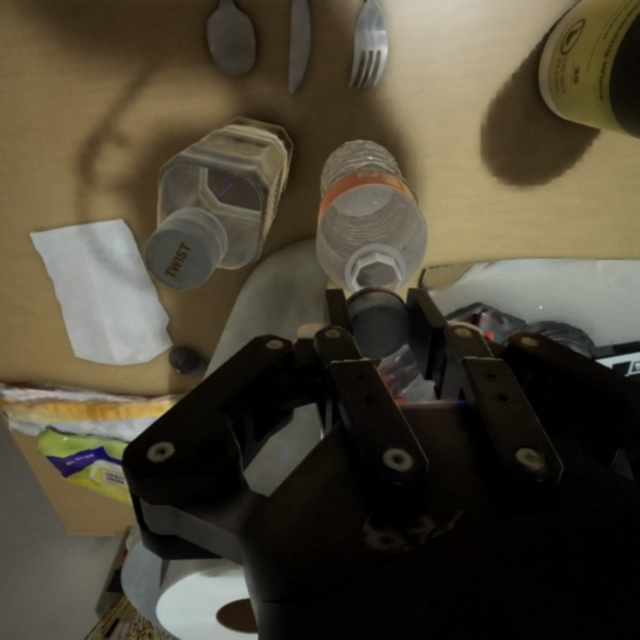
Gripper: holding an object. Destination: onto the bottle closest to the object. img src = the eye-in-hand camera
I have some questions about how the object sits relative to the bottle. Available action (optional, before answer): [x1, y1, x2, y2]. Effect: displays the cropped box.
[290, 240, 440, 390]
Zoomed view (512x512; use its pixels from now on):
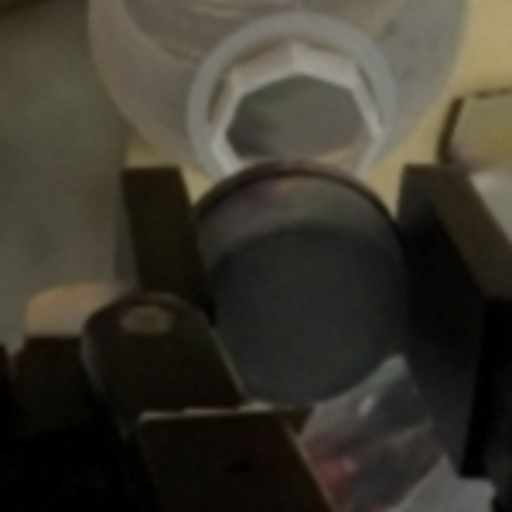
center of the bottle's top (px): [296, 141]
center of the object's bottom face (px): [283, 271]
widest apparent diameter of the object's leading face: 241 px
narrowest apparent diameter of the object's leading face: 211 px
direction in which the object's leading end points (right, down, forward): [-0.05, -0.46, 0.88]
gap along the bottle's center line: 34.9 mm
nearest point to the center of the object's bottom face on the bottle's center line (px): [320, 271]
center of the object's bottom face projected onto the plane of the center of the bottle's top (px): [265, 141]
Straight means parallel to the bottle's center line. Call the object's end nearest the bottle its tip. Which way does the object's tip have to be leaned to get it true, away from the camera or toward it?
Toward
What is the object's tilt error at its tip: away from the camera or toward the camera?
The tip is off by 4° away from the camera.
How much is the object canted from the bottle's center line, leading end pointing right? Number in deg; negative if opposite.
-6
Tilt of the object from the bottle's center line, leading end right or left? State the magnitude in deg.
left, 6°
